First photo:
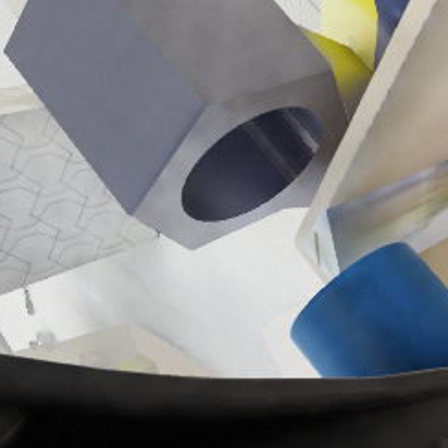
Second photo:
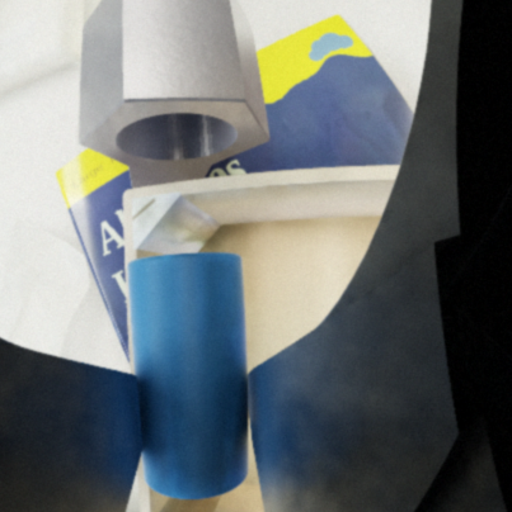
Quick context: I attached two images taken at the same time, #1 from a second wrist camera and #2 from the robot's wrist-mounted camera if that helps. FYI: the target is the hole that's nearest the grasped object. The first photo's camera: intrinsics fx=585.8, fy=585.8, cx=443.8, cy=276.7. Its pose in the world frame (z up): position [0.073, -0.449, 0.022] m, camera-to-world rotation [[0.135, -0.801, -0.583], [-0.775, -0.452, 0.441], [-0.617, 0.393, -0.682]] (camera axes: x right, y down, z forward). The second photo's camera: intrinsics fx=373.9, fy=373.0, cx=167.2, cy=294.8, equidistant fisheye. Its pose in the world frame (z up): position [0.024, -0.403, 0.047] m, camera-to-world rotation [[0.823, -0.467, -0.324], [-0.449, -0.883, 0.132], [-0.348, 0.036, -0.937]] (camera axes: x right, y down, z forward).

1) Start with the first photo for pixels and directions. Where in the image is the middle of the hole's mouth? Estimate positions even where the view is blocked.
(256, 167)

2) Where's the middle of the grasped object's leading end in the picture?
(349, 289)

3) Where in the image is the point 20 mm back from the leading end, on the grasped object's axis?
(414, 366)

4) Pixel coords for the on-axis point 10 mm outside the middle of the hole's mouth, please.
(285, 202)

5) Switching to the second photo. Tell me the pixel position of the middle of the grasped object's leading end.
(184, 258)

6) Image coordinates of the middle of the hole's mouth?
(176, 139)

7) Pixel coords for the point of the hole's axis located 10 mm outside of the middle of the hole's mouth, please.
(178, 173)

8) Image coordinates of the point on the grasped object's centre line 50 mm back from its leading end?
(195, 443)

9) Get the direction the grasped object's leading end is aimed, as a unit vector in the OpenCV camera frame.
[-0.06, -1.00, -0.02]

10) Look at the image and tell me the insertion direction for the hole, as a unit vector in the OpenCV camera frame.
[-0.05, -1.00, -0.02]

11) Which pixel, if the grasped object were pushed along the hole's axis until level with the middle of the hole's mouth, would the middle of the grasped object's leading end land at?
(177, 137)

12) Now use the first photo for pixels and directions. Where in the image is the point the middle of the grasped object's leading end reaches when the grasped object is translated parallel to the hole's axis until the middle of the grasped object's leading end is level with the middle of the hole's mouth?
(249, 167)

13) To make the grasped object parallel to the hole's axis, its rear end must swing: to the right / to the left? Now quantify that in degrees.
0 degrees

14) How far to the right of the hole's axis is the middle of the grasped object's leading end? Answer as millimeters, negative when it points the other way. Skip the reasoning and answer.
-1.0

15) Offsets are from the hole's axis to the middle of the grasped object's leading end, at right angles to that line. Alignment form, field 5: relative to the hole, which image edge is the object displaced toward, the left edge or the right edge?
Left edge

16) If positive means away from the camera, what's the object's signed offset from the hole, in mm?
-1.7 mm

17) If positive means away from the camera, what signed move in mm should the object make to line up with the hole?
+1.7 mm
